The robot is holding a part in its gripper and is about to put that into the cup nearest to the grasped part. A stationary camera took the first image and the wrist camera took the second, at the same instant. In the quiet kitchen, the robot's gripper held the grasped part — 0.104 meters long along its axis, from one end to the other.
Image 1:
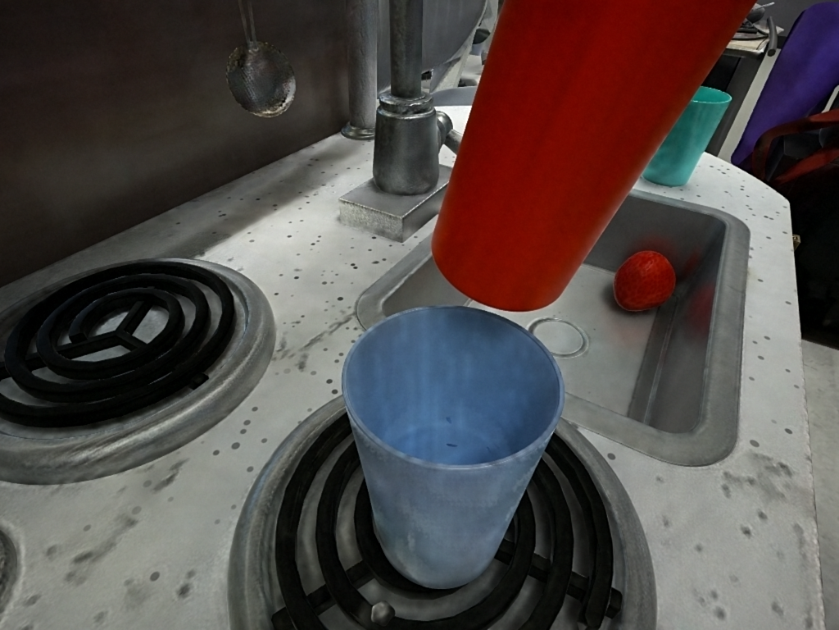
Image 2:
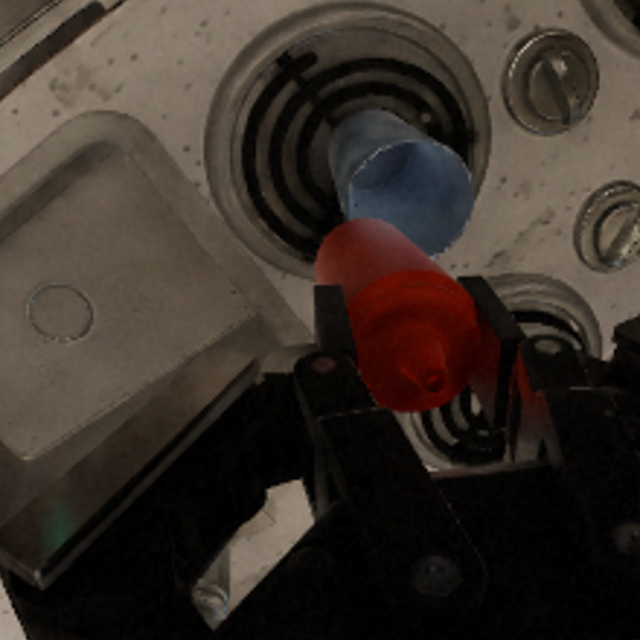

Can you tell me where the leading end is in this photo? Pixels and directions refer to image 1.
(497, 261)
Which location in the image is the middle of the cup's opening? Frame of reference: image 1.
(452, 372)
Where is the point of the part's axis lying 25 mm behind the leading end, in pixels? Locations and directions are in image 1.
(539, 170)
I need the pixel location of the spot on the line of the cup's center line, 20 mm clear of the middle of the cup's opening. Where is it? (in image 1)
(459, 301)
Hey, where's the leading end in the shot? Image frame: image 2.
(364, 265)
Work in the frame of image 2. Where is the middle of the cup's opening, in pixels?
(411, 204)
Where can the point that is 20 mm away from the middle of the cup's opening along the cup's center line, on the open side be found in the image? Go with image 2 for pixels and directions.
(429, 226)
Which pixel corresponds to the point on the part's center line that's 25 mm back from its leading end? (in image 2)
(375, 283)
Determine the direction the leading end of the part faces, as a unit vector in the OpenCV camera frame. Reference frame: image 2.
[-0.03, -0.21, 0.98]
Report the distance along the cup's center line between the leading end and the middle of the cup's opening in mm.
14.2 mm
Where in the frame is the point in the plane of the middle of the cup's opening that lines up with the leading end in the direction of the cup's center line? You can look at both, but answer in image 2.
(354, 248)
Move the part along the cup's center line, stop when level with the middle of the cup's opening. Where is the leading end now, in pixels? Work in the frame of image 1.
(489, 308)
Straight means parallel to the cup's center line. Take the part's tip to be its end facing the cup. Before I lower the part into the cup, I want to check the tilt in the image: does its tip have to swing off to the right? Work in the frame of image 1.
Yes
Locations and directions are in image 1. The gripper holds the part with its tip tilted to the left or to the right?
The tip is tilted to the left.
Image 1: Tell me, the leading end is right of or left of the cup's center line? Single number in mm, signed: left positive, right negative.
-6.8
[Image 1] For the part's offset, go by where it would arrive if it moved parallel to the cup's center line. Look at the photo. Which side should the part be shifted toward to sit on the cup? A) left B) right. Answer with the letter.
A
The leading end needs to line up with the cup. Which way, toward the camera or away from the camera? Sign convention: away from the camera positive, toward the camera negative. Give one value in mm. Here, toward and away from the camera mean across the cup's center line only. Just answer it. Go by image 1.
-24.4
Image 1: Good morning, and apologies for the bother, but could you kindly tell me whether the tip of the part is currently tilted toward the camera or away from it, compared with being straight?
Away
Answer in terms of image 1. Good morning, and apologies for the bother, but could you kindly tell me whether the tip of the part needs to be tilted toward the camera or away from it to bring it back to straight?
Toward
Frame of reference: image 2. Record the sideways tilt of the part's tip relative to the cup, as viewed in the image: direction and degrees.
Right, 6°
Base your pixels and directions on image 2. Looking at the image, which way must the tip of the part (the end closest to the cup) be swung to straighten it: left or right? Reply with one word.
left
